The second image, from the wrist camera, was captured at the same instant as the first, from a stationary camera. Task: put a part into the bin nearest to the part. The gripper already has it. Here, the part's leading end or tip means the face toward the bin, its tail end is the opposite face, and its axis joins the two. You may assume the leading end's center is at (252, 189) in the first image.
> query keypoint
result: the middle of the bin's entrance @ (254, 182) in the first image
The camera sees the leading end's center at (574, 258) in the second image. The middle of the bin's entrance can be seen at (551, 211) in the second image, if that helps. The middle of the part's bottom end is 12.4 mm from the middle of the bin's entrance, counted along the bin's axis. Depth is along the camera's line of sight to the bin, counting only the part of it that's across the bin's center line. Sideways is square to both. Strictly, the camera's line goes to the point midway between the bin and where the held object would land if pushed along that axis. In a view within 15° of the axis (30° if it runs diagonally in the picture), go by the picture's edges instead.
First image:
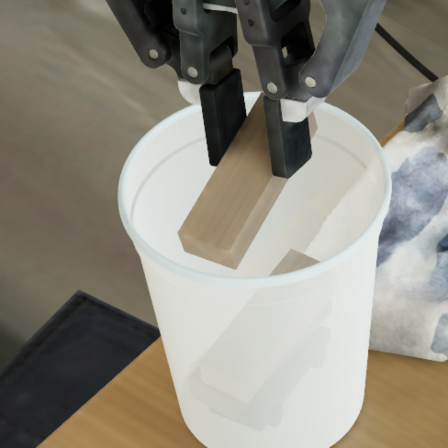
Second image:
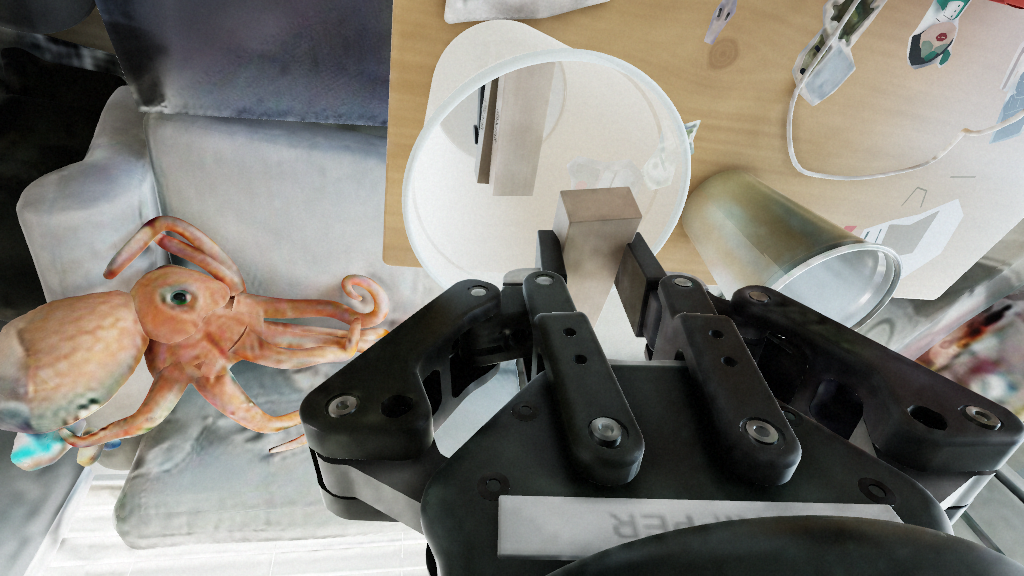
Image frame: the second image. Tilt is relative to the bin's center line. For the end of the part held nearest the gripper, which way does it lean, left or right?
left
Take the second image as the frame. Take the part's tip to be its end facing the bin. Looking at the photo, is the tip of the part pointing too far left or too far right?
It's pointing too far right.
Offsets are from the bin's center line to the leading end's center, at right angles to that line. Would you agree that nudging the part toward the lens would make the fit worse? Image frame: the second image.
No
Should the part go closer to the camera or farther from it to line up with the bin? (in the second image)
Closer
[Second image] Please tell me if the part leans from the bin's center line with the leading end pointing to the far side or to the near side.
Near side
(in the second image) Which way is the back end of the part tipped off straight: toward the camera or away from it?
The back end is tipped away from the camera.
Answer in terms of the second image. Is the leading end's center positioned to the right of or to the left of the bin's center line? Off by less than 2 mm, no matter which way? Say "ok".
ok
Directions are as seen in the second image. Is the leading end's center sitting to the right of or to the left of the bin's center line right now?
Right
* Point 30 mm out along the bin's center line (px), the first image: (250, 130)
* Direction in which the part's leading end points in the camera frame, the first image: [0.15, 0.56, 0.82]
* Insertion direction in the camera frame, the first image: [0.04, 0.73, 0.68]
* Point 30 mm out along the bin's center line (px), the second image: (571, 256)
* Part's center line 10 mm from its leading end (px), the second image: (580, 277)
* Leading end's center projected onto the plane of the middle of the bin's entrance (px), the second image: (566, 240)
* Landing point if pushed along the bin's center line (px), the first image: (253, 210)
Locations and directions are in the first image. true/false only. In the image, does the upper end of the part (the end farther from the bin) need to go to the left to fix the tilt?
false
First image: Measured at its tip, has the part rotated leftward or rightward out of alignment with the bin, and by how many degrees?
Rightward, 7°
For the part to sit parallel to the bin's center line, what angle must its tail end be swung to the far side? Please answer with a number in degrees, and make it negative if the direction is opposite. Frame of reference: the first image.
12
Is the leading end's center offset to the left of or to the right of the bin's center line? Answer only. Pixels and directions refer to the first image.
Left
